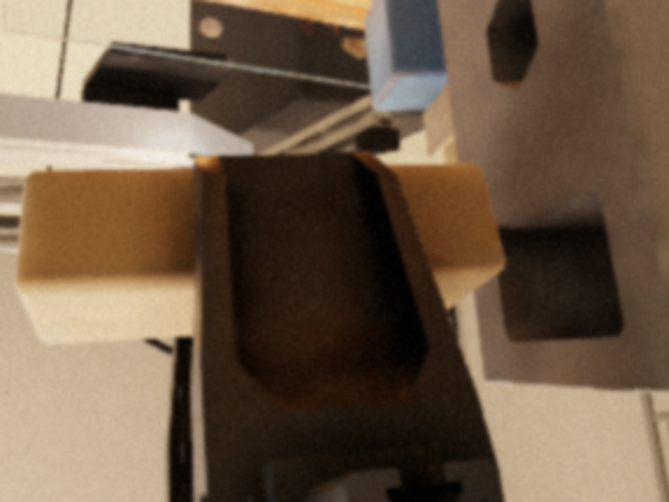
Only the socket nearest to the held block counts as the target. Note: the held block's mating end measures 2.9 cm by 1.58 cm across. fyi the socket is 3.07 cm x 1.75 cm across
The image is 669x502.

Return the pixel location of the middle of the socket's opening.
(547,273)
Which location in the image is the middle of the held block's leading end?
(458,247)
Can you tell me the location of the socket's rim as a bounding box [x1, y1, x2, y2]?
[491, 188, 626, 342]
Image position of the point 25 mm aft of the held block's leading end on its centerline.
(296,252)
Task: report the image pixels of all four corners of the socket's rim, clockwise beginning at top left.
(491,228), (598,188), (626,336), (506,342)
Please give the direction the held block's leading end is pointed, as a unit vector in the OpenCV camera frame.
[0.98, 0.01, 0.19]
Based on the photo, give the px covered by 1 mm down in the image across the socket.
7.4
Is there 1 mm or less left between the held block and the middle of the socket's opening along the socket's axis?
No
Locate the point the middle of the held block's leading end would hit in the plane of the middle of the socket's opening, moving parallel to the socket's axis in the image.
(513,246)
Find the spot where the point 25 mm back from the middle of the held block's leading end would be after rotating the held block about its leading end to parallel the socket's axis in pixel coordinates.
(296,249)
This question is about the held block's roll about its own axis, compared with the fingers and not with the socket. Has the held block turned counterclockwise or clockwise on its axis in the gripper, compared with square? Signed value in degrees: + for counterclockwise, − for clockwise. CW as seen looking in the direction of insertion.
-1.2
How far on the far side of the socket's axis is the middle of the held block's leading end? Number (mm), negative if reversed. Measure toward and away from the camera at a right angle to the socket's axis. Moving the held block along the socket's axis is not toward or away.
9.2
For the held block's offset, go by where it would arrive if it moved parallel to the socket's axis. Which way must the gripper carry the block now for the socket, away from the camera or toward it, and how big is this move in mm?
Toward the camera, 9.2 mm.
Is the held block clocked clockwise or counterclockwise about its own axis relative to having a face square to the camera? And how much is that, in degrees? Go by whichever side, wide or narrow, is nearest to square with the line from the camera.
17.8 deg counterclockwise
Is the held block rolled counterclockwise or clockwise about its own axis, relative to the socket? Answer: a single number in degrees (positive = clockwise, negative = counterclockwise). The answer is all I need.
-10.7
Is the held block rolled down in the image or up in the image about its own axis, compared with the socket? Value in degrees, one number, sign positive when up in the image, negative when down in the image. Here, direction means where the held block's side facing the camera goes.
10.7
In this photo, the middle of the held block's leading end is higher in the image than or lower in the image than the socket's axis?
Higher
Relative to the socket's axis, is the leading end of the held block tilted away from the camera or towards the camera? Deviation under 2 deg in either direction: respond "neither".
neither
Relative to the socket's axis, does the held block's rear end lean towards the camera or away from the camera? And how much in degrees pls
0.4 deg towards
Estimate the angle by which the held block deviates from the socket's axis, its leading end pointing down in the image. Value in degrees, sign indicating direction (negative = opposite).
-1.0
